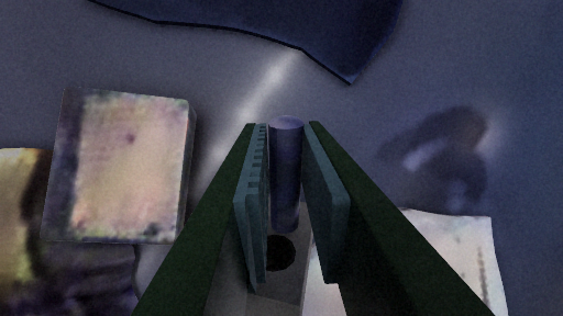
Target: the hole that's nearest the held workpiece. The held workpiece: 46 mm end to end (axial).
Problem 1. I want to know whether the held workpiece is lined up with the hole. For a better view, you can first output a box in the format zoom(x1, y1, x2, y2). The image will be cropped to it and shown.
zoom(160, 86, 390, 316)
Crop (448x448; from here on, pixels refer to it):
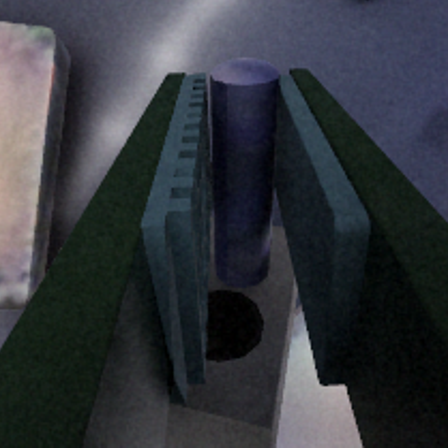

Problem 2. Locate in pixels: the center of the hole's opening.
(221, 321)

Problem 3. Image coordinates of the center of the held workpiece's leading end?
(242, 270)

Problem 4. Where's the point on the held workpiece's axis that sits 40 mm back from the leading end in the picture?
(243, 100)

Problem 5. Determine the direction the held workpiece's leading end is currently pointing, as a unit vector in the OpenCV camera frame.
[0.00, 0.90, 0.43]

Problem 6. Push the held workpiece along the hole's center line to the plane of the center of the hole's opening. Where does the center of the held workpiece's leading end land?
(240, 320)

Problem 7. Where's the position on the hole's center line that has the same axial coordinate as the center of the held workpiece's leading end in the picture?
(221, 271)

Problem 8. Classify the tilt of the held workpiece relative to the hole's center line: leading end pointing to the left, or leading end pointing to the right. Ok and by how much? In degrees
right, 1°

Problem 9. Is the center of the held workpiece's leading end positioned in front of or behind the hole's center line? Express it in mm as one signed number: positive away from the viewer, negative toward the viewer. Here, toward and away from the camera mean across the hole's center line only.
1

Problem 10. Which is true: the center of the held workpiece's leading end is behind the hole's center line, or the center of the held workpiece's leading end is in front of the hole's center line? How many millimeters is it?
behind, 1 mm

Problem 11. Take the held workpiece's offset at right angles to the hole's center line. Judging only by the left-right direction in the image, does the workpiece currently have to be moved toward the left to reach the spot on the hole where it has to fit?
Yes

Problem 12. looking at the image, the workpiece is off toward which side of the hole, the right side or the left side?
the right side

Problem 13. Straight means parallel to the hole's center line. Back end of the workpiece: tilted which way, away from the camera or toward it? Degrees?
Toward the camera, 5°

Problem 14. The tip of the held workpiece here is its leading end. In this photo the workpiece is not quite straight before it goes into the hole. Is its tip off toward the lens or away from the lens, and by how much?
Away from the lens, 5°

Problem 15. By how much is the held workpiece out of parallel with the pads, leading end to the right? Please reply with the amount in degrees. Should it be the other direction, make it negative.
-1
